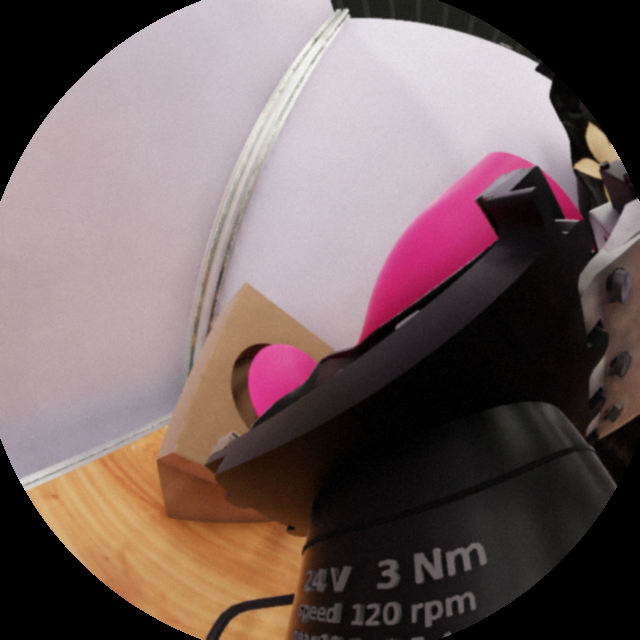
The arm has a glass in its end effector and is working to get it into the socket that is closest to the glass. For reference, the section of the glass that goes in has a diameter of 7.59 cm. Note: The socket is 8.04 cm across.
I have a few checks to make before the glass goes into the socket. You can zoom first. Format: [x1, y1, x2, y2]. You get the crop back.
[180, 260, 380, 460]
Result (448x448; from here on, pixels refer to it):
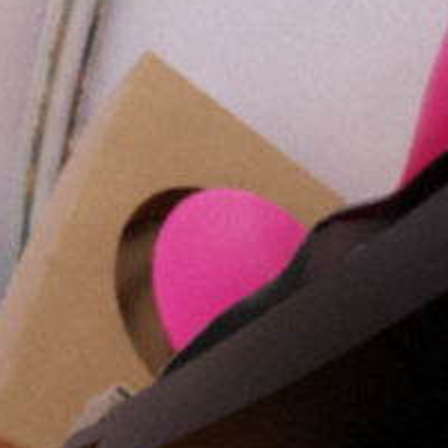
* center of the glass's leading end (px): (264, 302)
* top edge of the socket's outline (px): (171, 188)
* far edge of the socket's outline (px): (299, 265)
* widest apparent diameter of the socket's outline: 262 px
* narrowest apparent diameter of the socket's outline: 183 px
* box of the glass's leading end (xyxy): [151, 190, 352, 427]
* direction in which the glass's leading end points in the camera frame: [-0.69, 0.55, 0.46]
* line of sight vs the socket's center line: 46°
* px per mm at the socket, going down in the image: 3.3
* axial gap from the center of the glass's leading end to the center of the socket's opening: 10.4 mm
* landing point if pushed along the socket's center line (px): (241, 314)
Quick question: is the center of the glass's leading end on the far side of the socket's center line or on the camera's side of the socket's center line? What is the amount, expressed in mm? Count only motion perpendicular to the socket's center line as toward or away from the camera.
far side, 0.9 mm
